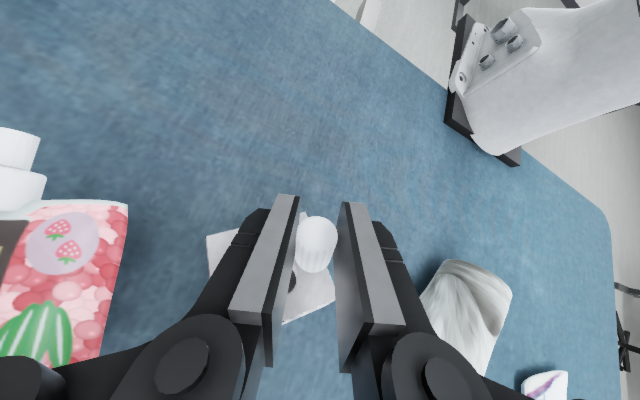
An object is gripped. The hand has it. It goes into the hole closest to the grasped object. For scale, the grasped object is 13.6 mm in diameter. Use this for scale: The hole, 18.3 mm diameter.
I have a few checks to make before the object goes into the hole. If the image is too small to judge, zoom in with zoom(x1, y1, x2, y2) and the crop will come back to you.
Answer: zoom(230, 200, 380, 350)
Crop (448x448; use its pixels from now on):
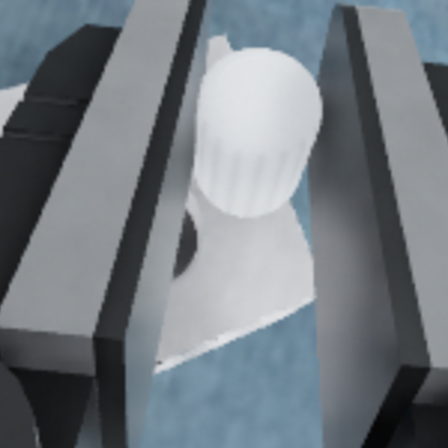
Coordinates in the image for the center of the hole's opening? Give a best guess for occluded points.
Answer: (143, 227)
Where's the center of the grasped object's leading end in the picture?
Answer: (246, 168)
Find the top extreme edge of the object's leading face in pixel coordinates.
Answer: (247, 121)
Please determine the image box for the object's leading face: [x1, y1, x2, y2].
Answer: [194, 122, 298, 220]
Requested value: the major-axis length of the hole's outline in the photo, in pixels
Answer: 125
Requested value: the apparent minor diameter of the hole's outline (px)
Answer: 115
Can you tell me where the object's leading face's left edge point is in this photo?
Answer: (193, 166)
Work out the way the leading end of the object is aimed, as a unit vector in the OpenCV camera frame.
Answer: [-0.11, 0.65, 0.75]
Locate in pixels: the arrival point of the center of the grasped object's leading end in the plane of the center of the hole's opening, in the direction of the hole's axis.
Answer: (225, 216)
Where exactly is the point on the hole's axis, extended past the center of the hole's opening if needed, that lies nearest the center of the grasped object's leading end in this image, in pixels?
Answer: (143, 180)
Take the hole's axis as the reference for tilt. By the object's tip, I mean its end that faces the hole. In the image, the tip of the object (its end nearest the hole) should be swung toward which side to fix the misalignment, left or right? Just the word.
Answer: left
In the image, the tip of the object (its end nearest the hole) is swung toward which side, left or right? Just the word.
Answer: right
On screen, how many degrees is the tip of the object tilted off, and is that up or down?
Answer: 6°, down
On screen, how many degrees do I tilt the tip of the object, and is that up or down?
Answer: 6°, up
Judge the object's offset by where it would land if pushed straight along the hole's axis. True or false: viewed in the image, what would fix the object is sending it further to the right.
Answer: False
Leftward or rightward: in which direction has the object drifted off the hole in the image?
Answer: Rightward
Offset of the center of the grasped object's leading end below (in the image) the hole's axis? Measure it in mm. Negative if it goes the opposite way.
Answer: -2.3
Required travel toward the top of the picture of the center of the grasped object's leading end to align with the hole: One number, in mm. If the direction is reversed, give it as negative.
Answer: -2.3
